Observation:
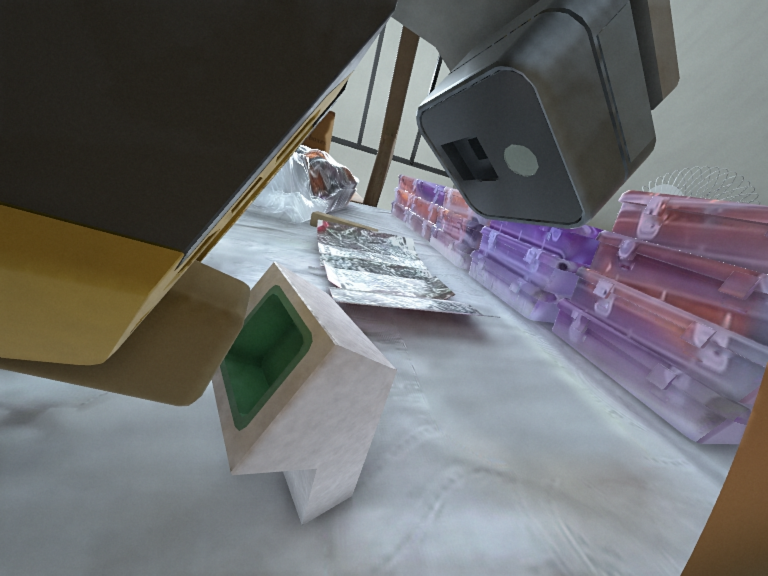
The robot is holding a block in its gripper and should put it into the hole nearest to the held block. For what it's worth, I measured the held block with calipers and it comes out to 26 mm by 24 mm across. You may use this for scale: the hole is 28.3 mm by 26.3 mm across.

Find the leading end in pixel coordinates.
(228, 339)
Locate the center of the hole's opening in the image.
(259, 348)
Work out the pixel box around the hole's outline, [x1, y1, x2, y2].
[222, 290, 306, 422]
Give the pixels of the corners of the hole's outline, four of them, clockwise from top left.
(273, 290), (306, 342), (241, 422), (222, 352)
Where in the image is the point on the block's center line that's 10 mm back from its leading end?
(184, 324)
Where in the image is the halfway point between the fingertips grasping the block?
(113, 318)
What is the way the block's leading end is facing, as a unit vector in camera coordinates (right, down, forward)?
[0.76, 0.44, 0.47]
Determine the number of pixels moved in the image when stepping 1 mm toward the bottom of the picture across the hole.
3.7
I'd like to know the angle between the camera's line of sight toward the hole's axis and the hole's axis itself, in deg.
58.0°
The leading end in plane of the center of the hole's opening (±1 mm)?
No
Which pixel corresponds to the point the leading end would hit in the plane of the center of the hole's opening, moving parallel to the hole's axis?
(266, 351)
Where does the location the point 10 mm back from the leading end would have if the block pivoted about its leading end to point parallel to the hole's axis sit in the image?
(186, 326)
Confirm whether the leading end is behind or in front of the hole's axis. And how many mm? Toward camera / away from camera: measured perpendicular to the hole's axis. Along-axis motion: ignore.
In front, 3.7 mm
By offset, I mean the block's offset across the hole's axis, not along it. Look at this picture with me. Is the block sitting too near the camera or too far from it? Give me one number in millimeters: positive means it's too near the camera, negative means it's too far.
+3.7 mm
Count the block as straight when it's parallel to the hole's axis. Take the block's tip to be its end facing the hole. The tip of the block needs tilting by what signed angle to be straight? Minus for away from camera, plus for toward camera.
-20.7°
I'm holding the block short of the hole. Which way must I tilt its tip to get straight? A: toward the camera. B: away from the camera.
B
